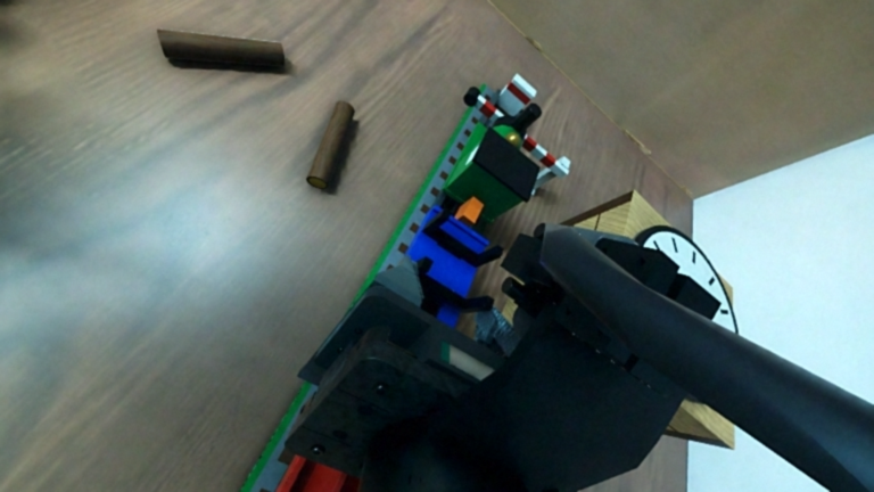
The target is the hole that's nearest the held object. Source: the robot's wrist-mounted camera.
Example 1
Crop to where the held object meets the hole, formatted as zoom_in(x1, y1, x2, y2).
zoom_in(390, 230, 510, 350)
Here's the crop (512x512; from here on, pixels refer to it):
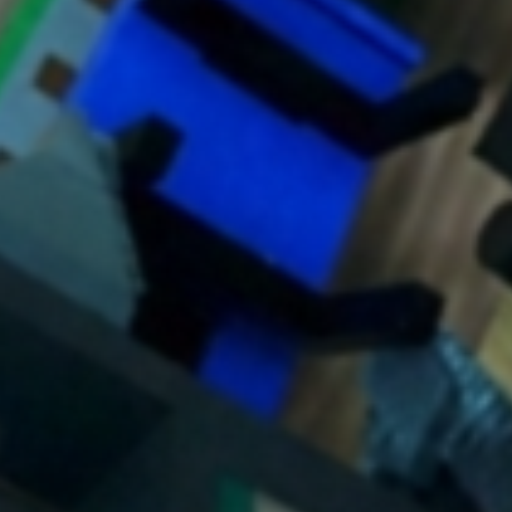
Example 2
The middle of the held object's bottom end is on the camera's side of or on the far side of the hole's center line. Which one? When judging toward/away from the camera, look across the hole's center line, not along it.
Far side
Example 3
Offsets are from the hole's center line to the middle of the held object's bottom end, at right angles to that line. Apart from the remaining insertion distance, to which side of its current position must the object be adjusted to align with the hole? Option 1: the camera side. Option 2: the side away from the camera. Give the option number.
1
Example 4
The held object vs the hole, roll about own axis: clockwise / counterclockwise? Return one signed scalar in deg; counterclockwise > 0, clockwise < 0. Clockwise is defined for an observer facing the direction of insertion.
1
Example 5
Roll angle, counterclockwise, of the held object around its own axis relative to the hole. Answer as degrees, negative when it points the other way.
1
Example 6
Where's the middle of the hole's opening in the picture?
(151, 316)
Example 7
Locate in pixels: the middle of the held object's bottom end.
(169, 264)
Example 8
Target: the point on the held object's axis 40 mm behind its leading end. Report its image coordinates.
(286, 234)
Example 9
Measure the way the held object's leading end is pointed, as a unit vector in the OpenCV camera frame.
[-0.44, 0.24, 0.87]
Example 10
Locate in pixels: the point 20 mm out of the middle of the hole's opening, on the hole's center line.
(204, 299)
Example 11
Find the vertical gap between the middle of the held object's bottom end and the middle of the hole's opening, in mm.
1.8 mm
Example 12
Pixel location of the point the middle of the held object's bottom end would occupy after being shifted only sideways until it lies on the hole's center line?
(155, 314)
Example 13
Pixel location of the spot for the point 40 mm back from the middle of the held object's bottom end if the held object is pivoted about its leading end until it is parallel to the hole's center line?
(285, 220)
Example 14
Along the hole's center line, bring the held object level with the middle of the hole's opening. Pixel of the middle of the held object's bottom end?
(164, 266)
